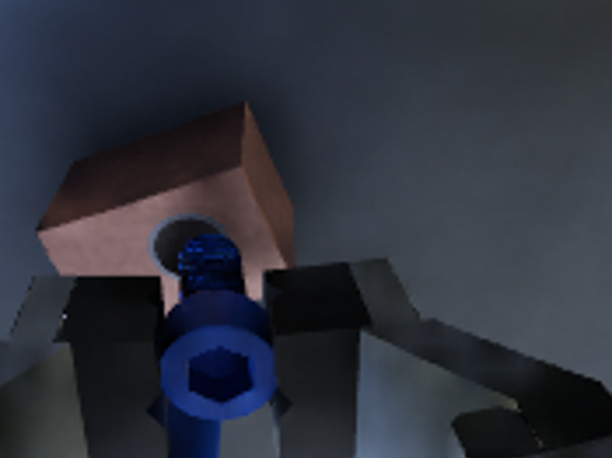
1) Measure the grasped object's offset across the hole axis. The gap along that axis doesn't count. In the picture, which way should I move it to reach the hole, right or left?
left
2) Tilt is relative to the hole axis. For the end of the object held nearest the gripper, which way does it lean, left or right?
right
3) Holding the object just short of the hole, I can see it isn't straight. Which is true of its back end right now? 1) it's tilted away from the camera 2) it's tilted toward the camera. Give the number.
2
